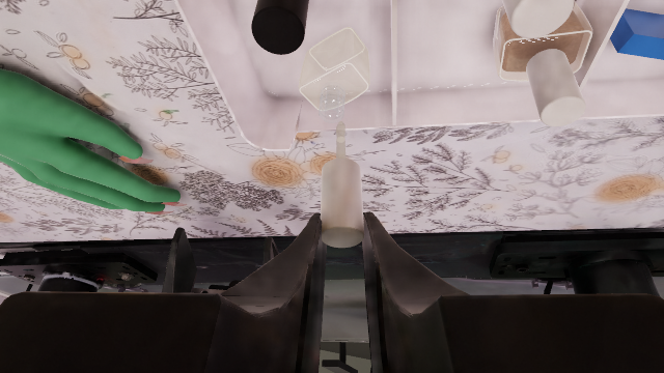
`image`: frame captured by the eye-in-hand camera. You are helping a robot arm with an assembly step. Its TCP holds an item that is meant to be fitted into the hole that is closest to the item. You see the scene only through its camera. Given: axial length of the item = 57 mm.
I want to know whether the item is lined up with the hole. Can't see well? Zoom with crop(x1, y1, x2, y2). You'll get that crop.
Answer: crop(280, 70, 390, 180)
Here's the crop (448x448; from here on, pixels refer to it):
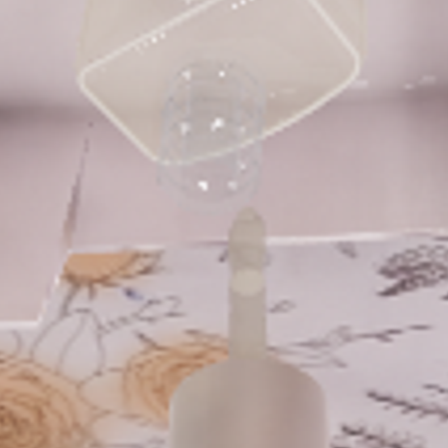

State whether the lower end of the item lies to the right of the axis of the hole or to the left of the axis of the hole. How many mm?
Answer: right, 4 mm

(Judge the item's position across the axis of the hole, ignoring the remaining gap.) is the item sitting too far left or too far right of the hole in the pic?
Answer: too far right

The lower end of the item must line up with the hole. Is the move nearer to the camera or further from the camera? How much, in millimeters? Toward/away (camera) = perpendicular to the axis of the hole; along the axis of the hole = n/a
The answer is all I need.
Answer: further, 1 mm

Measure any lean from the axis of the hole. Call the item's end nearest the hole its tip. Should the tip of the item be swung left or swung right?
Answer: It should be swung right.

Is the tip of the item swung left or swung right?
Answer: It's swung left.

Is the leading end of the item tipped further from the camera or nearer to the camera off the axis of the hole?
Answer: further

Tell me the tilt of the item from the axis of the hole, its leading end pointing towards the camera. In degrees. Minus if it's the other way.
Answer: -4

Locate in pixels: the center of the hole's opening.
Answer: (207,182)

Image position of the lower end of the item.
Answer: (246,214)

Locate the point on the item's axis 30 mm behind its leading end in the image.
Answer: (249,433)

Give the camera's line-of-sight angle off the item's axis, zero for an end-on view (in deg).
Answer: 44°

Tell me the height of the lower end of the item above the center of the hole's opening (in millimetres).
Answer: 5 mm

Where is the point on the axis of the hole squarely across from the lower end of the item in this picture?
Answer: (205,214)

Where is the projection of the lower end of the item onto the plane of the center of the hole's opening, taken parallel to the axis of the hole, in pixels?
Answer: (248,182)
